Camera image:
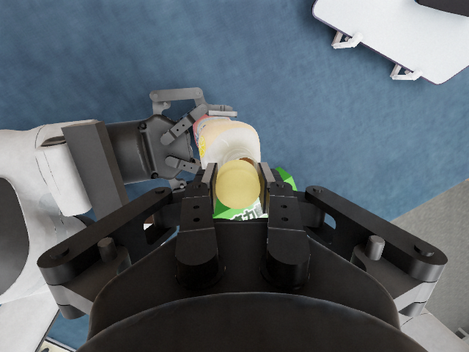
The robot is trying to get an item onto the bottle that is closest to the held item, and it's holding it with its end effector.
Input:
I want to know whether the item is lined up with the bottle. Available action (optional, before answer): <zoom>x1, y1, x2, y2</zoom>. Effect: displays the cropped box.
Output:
<zoom>160, 120, 260, 220</zoom>
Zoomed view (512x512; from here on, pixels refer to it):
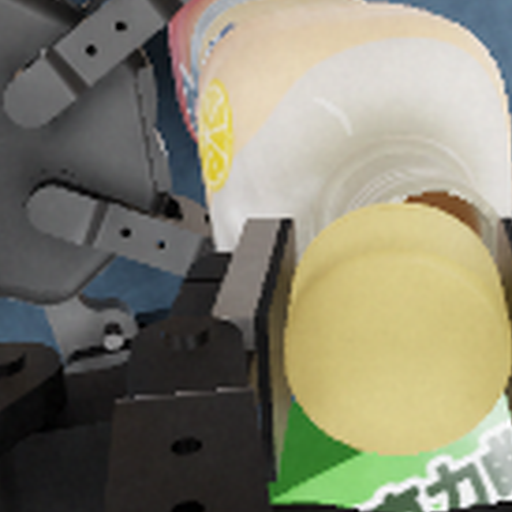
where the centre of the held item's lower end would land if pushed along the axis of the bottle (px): (383,280)
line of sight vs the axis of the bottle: 25°
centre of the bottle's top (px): (430,264)
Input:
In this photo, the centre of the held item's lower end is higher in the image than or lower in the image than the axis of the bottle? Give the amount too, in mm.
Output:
lower, 2.0 mm
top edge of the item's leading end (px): (397,200)
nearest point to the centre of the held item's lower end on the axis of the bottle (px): (445,284)
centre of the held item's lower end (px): (396,301)
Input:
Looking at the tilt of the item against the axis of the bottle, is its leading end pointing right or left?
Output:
right
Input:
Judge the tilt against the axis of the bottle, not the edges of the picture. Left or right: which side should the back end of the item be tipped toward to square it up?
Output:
Right
